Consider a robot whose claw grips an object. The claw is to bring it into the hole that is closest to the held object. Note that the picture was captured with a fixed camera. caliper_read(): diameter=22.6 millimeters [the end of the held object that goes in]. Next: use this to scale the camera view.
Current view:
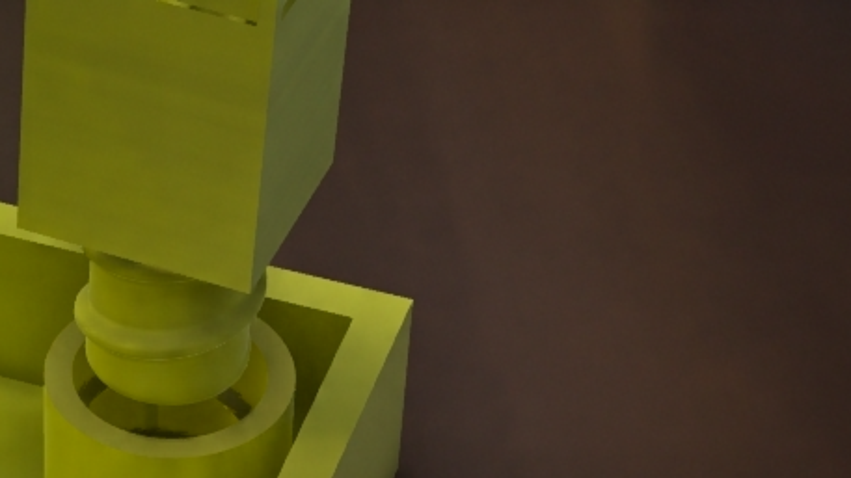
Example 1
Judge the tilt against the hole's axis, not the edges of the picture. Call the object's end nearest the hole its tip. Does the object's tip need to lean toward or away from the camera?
It needs to lean away from the camera.

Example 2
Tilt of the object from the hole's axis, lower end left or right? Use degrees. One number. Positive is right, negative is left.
-2

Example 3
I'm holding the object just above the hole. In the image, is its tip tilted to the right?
No
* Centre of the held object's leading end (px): (167, 356)
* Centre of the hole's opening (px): (169, 373)
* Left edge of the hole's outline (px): (71, 370)
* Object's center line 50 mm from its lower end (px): (192, 23)
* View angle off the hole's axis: 49°
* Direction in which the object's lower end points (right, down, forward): [-0.08, 0.78, 0.62]
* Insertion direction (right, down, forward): [-0.04, 0.76, 0.65]
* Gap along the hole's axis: 0.3 cm
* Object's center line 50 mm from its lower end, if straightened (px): (176, 33)
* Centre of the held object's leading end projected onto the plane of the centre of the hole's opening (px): (166, 374)
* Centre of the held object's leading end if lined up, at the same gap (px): (170, 355)
